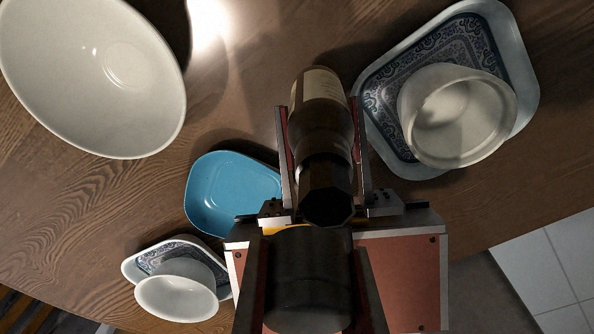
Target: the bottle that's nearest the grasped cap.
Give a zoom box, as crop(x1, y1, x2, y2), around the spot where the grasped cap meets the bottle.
crop(190, 94, 430, 334)
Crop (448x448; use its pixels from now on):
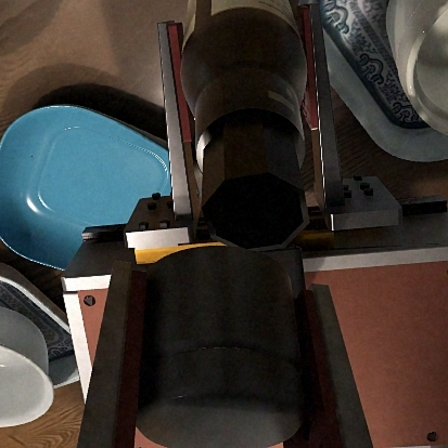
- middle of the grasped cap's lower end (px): (215, 288)
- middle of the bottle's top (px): (256, 215)
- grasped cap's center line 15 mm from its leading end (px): (217, 360)
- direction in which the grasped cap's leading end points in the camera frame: [0.00, -0.70, 0.72]
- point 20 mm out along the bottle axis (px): (262, 281)
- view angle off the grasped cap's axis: 60°
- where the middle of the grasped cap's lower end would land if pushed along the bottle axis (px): (215, 224)
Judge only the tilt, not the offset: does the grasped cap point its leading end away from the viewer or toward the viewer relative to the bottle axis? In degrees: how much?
10° toward
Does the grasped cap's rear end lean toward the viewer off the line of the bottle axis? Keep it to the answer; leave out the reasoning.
no
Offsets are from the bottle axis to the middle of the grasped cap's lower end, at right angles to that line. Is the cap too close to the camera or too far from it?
Too far
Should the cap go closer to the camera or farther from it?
Closer
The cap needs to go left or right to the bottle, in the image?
Right
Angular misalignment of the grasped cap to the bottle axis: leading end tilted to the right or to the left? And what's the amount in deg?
1° left
